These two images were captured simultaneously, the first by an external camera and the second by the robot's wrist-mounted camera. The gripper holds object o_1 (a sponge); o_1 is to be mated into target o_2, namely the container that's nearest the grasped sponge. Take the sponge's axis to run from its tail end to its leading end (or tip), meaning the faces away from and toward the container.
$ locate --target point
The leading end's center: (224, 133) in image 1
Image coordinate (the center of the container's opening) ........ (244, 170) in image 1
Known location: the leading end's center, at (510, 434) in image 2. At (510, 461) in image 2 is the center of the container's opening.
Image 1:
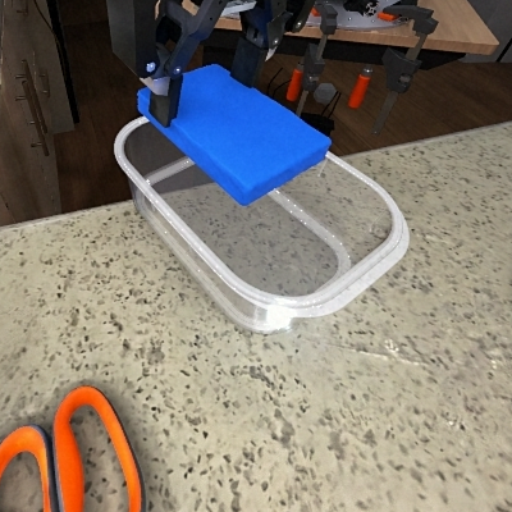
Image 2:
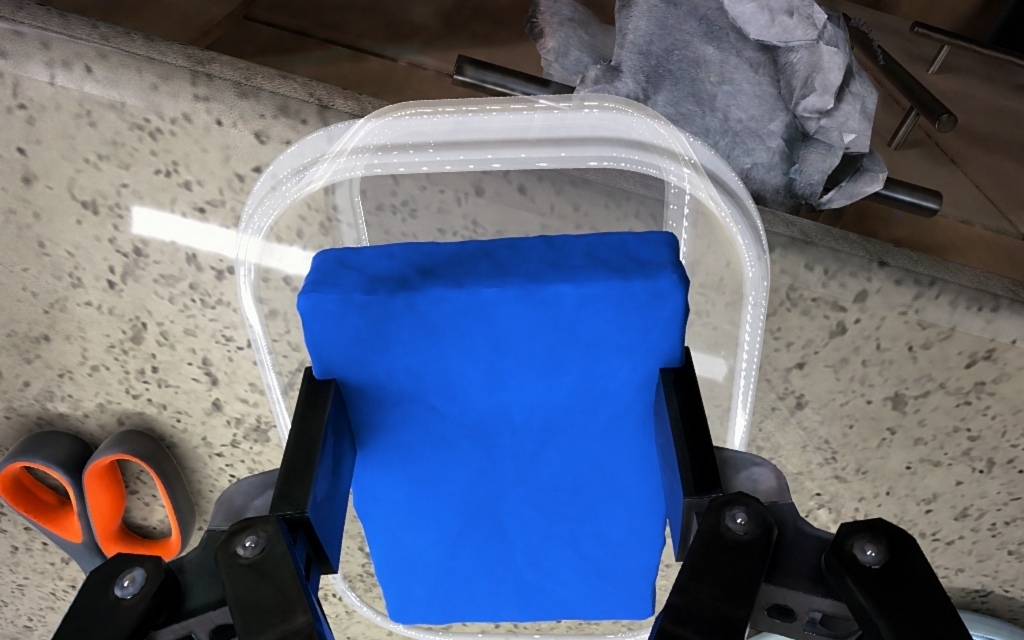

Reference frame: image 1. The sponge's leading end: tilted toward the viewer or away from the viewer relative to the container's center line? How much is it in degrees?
0°

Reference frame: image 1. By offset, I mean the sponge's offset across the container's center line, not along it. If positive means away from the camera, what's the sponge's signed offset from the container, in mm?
+18.4 mm

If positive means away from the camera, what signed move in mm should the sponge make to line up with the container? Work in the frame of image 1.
-18.4 mm

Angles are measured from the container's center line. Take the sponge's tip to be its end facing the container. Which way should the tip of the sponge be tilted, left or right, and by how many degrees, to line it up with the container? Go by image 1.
Right, 2 degrees
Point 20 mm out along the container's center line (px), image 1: (248, 147)
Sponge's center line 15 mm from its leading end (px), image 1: (228, 115)
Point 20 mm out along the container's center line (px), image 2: (506, 518)
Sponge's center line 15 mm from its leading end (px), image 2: (508, 481)
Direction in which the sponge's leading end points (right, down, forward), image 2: [0.03, -0.61, 0.79]
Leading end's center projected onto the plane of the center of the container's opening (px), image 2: (513, 393)
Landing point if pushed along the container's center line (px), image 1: (222, 150)
